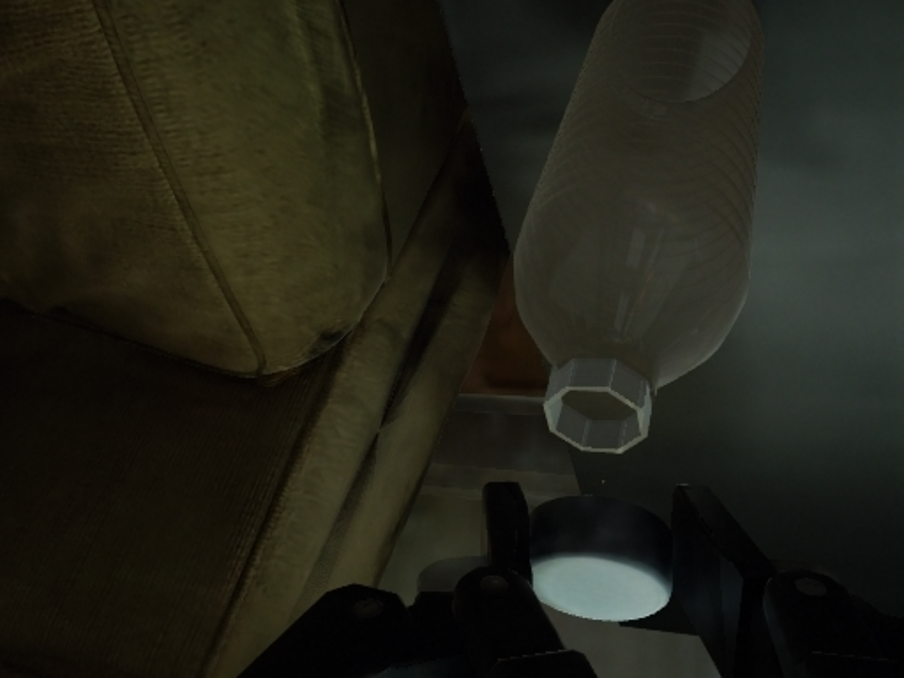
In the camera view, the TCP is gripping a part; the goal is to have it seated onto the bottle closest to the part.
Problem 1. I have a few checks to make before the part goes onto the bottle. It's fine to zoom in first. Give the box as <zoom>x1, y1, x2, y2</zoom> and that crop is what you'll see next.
<zoom>370, 300, 730, 660</zoom>
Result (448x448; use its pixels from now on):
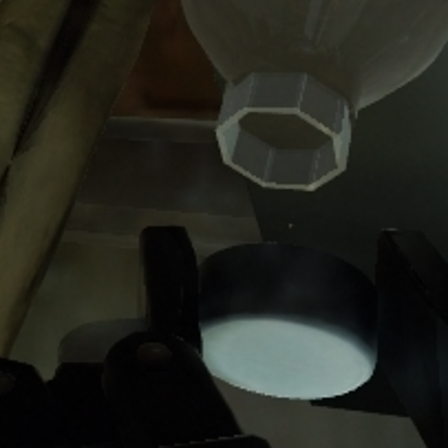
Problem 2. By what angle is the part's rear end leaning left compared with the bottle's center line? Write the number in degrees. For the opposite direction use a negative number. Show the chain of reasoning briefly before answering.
Leading end at x=285, y=288
10 mm back along its center line: x=279, y=344
If it were straight, that would be at x=275, y=341
The difference has a component of 4.1 px right
At about 6.41 px/mm, that's 4.1 / 6.41 = 0.6 mm
Its rear end leans asin(0.6 / 10) = 3° that way, so its leading end points left
=> -3
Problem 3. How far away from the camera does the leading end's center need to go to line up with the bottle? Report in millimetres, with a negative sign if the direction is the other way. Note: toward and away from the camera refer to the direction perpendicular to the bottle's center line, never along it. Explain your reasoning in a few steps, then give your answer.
Leading end at x=285, y=288, bottle at x=279, y=150
Gap along the axis ≈ 27.6 mm
Pushed straight on, it lands at x=307, y=162
Its miss has a component of 6.3 px farther from the camera
Scale that way ≈ 3.4 px/mm
Offset = 6.3 / 3.4 = 1.9 mm
=> -1.9
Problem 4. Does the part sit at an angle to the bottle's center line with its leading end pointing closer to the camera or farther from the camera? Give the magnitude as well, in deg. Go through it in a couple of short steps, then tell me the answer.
If it were straight, the part would be seen about 58° from end-on
It's seen about 61° from end-on
Its rear end leans 61 - 58 = 3° farther from the camera, so its leading end points closer to the camera
=> closer, 3 deg
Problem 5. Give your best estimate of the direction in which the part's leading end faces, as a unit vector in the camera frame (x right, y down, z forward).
[0.21, -0.74, 0.64]
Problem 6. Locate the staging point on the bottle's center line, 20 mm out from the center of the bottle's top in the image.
x=261, y=238
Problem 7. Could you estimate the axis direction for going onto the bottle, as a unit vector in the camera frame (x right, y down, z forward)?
[0.27, -0.69, 0.67]
